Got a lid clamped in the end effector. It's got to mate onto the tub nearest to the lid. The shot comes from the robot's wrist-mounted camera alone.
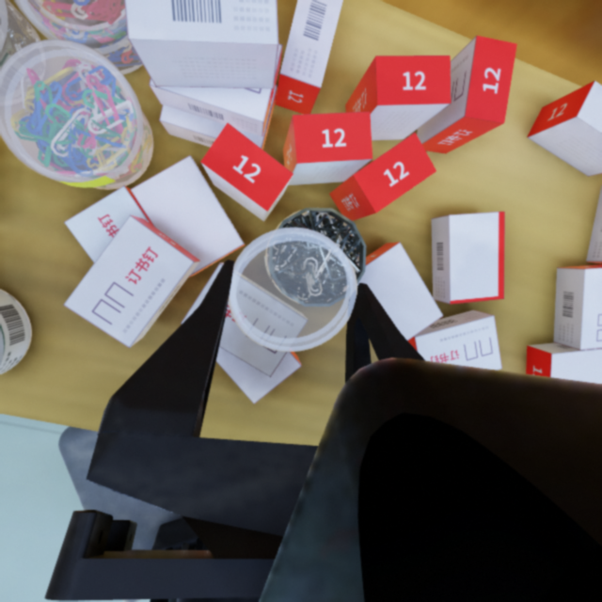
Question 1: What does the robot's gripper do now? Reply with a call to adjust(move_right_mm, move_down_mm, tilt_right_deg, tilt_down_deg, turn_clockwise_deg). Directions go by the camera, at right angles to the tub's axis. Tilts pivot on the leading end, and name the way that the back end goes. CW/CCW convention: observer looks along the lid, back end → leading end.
adjust(14.7, -13.7, 0, -16, 0)
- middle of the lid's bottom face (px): [292, 289]
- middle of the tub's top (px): [318, 258]
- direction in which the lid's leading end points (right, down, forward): [-0.13, -0.40, 0.91]
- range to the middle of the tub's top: 17.4 cm
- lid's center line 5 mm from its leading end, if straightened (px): [293, 290]
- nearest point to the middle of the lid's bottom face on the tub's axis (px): [324, 258]
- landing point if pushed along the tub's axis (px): [288, 286]
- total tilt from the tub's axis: 16 degrees
